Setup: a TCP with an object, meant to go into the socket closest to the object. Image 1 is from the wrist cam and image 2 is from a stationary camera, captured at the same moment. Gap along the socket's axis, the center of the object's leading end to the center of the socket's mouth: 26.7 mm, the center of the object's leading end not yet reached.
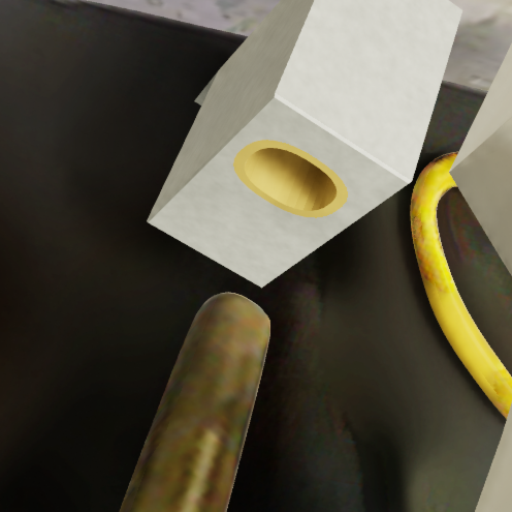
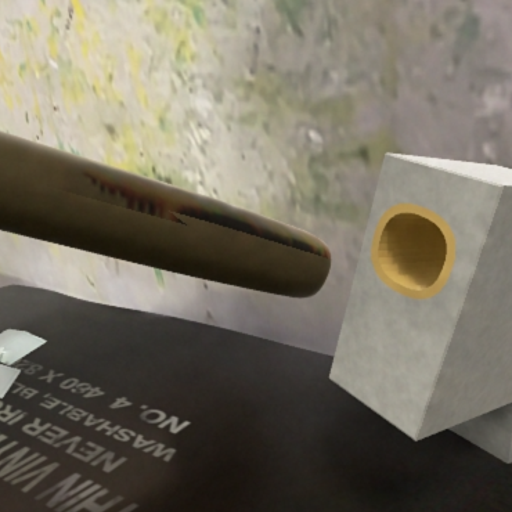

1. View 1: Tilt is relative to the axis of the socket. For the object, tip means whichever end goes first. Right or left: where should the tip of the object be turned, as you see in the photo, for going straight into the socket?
right

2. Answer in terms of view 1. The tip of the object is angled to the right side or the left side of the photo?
It is angled to the left side.

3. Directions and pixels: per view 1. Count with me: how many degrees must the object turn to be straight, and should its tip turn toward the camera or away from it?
14 degrees, toward the camera.

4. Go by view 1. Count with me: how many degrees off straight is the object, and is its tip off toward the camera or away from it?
14 degrees, away from the camera.

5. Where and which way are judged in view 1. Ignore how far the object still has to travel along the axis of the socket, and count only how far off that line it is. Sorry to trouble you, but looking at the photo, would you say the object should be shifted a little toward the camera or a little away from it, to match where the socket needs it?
toward
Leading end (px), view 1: (237, 311)
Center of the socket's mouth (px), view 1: (290, 180)
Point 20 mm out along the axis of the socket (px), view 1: (254, 273)
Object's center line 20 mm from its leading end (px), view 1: (206, 409)
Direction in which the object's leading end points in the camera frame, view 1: [0.15, -0.64, 0.75]
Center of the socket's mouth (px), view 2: (410, 251)
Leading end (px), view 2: (312, 267)
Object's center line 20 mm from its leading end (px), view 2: (220, 241)
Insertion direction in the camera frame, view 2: [0.78, -0.13, 0.62]
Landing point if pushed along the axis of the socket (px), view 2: (408, 260)
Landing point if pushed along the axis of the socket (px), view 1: (286, 185)

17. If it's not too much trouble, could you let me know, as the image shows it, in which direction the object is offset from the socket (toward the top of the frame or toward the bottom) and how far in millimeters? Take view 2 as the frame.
Toward the bottom of the frame, 1.8 mm
